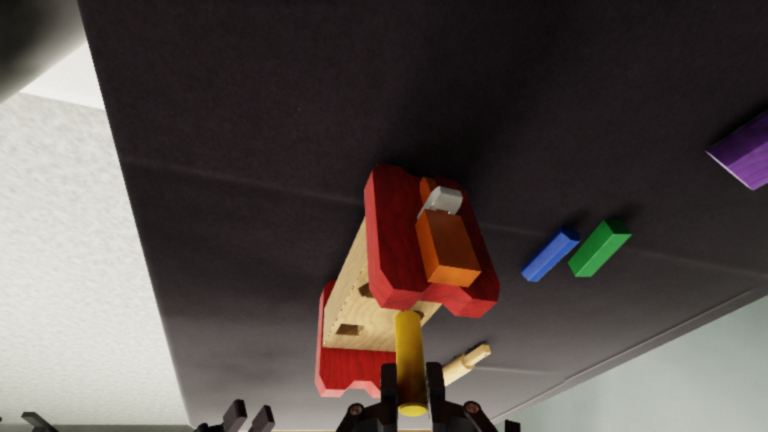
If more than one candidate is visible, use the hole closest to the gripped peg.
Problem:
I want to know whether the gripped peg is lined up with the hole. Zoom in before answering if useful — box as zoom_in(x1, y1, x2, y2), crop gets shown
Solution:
zoom_in(330, 270, 490, 430)
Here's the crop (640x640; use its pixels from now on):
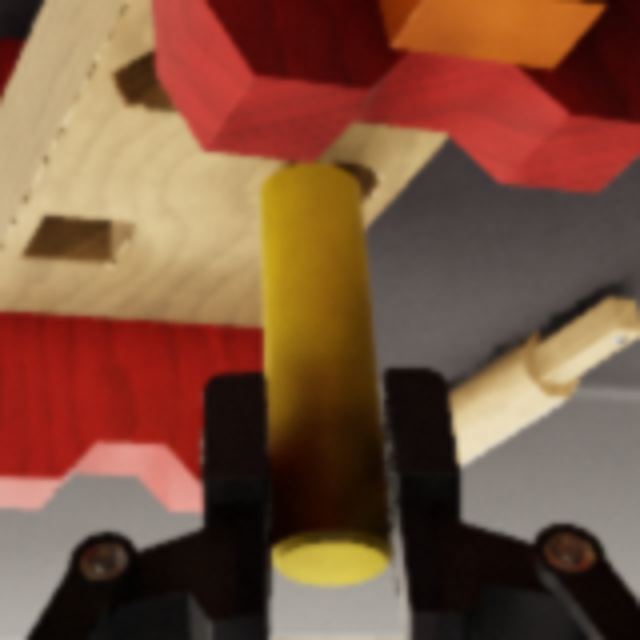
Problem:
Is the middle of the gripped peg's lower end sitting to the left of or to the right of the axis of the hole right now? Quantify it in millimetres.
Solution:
left, 2.9 mm
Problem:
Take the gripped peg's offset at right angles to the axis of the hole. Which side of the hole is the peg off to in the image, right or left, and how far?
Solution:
Left, 2.9 mm
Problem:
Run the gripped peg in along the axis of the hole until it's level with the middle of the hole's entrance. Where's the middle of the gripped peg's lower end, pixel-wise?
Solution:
(308, 178)
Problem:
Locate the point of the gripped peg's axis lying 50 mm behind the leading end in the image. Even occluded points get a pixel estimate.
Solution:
(330, 530)
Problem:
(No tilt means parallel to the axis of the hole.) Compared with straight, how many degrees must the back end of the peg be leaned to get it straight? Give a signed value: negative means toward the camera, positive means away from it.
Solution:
+7.0°
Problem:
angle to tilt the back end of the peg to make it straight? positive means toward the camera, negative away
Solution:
-7.0°
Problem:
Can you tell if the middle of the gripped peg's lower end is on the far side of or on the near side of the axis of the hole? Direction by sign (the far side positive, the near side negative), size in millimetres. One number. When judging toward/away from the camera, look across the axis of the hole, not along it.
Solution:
-4.2
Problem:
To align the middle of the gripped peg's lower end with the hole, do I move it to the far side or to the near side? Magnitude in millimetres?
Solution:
far side, 4.2 mm
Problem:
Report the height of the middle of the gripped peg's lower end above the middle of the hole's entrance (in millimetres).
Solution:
1.5 mm
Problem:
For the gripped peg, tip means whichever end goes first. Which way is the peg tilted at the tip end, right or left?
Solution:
Right
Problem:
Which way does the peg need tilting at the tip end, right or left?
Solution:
Left
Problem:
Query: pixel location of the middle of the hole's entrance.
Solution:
(329, 188)
